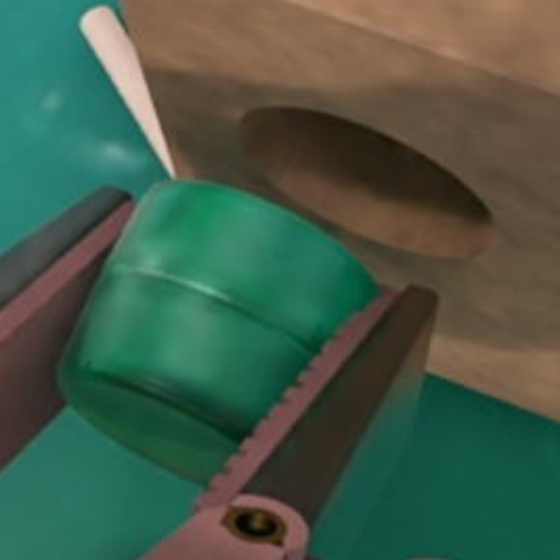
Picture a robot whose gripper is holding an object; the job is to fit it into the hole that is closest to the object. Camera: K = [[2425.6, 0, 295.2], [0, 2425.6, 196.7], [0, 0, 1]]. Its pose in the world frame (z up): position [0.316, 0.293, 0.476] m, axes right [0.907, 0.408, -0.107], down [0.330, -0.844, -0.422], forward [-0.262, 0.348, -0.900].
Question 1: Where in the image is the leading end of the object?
(266, 246)
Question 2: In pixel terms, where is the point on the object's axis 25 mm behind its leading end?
(174, 429)
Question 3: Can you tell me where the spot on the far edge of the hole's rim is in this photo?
(342, 227)
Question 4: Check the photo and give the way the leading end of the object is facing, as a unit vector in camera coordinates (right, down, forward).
[0.42, -0.84, 0.35]
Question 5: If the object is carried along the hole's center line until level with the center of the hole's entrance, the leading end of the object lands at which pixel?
(302, 172)
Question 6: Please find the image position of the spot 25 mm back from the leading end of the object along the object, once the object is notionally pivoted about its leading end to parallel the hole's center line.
(177, 431)
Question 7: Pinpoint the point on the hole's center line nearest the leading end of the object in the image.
(329, 259)
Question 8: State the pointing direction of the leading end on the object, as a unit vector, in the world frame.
[0.02, 1.00, -0.01]
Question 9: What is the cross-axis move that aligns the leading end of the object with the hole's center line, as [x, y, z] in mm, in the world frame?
[8.6, 0.0, 3.3]
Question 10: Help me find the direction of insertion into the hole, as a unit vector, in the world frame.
[0.00, 1.00, 0.00]
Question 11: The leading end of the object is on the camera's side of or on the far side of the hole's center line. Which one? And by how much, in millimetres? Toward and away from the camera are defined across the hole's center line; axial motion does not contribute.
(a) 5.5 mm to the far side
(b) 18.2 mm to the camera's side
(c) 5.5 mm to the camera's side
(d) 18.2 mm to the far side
a
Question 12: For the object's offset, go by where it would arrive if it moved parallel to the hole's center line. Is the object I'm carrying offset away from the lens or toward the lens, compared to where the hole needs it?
It's offset away from the lens.
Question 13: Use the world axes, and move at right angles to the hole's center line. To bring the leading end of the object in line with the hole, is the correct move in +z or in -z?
+z
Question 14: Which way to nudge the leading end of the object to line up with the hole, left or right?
right
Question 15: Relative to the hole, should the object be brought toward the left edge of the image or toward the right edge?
It should be brought toward the right edge.
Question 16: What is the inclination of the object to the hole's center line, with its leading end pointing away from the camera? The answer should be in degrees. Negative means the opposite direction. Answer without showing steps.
0
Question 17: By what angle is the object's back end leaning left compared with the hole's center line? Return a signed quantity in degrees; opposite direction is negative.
1
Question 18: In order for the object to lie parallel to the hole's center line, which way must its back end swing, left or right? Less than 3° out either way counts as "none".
none
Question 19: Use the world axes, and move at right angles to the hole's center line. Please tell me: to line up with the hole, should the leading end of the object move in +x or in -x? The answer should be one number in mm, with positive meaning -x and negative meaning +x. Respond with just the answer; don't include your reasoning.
-8.6
